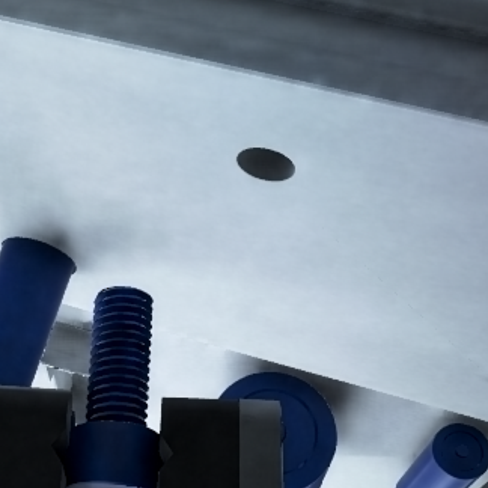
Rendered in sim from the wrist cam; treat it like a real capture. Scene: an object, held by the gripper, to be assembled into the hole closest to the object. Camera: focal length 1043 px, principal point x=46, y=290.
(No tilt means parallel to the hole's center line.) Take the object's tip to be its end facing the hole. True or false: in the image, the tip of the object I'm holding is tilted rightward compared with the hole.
False

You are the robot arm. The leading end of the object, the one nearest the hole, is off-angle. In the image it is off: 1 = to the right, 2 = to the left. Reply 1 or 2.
2

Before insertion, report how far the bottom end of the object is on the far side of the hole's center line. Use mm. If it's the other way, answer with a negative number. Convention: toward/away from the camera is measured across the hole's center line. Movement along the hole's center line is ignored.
-9.4

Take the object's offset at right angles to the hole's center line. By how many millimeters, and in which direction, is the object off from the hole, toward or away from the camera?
9.4 mm toward the camera

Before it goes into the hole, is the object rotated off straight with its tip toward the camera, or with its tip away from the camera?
It's rotated with its tip away from the camera.

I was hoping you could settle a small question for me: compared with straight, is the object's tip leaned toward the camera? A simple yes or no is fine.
No
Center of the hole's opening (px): x=265, y=165
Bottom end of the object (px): x=123, y=298
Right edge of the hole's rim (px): x=294, y=173
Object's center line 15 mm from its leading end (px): x=117, y=399
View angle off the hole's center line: 59°
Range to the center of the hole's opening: 16.7 cm
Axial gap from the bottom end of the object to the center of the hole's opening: 32.3 mm
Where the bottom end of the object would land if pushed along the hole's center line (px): x=187, y=107
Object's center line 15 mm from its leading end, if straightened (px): x=90, y=397
